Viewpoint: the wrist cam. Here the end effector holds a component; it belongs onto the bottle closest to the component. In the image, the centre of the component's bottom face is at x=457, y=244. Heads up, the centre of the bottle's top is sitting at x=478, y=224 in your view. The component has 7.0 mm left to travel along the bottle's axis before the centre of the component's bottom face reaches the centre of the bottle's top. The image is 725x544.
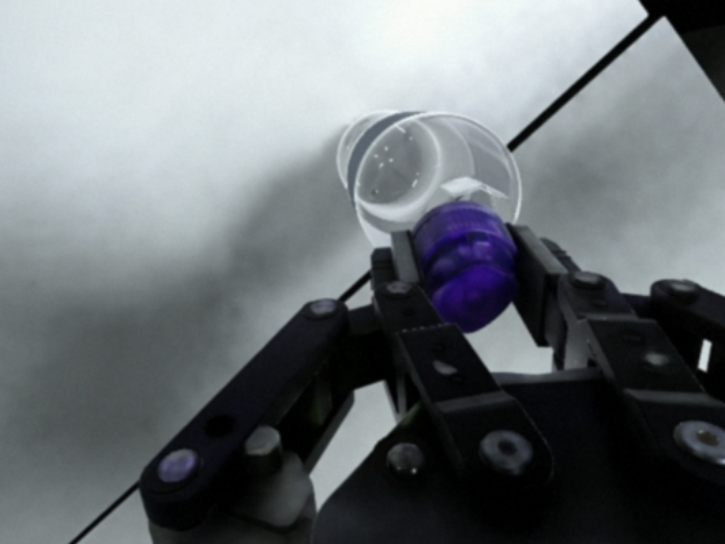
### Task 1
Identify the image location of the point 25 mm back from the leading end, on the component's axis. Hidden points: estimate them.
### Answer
x=473, y=292

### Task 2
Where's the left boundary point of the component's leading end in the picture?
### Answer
x=407, y=243

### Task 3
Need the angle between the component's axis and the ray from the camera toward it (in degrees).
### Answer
34°

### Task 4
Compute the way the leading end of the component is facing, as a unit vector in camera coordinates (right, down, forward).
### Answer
[0.01, -0.49, 0.87]

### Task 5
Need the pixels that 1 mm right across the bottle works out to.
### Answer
2.9

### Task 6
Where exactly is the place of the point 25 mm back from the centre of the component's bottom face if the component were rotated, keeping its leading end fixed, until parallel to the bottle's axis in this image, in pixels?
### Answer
x=483, y=268

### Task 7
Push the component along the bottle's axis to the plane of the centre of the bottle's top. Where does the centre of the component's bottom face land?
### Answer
x=451, y=238

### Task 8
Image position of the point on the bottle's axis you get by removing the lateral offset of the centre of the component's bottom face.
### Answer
x=485, y=229

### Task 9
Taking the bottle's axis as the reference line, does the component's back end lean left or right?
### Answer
left

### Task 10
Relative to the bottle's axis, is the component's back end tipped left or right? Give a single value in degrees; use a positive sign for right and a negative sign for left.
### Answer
-4

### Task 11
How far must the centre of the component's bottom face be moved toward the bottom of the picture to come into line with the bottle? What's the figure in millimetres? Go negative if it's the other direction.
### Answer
-4.9

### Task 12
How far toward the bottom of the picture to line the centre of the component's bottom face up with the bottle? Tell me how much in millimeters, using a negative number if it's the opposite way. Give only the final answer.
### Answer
-4.9

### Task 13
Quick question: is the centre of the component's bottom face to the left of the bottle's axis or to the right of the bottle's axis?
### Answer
left

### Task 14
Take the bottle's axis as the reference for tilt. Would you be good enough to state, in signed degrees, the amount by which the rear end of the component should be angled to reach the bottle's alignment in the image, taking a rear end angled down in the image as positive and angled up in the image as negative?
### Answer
-17°

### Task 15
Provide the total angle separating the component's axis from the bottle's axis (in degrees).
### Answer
18°
